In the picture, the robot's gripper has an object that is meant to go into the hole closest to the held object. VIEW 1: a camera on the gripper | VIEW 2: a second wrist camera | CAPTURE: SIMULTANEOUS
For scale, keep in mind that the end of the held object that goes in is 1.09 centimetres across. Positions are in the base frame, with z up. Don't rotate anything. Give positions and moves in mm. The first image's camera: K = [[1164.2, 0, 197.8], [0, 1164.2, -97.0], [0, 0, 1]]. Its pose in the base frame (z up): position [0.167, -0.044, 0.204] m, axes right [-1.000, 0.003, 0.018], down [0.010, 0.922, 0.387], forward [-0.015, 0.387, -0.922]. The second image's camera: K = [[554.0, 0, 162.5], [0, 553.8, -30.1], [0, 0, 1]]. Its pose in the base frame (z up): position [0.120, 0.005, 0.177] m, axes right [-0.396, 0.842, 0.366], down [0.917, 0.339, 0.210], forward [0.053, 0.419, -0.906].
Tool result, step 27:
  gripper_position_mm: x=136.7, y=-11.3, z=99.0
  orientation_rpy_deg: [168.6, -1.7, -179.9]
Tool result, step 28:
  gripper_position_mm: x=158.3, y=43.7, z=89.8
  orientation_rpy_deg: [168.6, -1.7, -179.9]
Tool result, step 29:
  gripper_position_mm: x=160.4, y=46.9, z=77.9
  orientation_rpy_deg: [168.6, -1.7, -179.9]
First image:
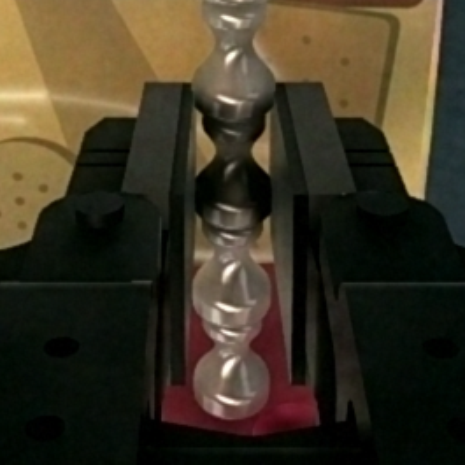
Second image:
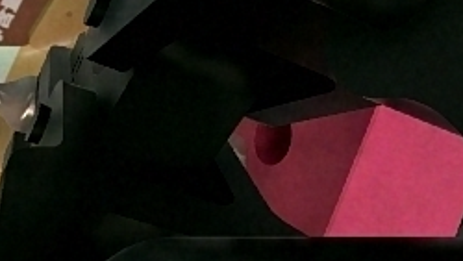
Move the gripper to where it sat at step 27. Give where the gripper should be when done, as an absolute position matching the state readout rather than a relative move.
x=136.7, y=-11.3, z=99.0

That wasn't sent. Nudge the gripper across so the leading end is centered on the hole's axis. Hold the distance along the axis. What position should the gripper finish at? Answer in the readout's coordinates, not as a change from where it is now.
x=151.4, y=46.9, z=82.9

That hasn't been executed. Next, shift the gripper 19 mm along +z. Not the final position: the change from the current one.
x=0.0, y=0.0, z=19.0
